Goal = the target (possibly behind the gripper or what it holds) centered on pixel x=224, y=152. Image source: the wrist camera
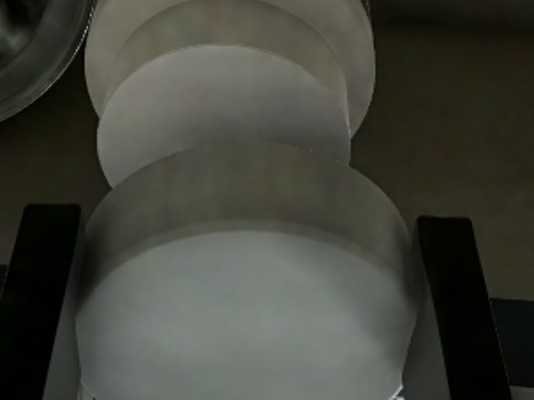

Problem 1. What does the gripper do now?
Swing the held cap's tail end 2 degrees to the near side, pivoting on its leading end. Shift the held cap 4.6 mm left. Then guide it straight on.
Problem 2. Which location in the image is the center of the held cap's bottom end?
(247, 267)
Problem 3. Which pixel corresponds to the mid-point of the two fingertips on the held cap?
(248, 247)
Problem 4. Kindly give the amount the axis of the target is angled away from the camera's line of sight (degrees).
38
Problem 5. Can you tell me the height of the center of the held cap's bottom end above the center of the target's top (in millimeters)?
26.0
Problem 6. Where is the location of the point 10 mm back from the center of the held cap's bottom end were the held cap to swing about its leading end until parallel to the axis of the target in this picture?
(245, 318)
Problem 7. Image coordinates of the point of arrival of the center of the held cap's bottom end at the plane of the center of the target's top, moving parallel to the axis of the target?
(252, 156)
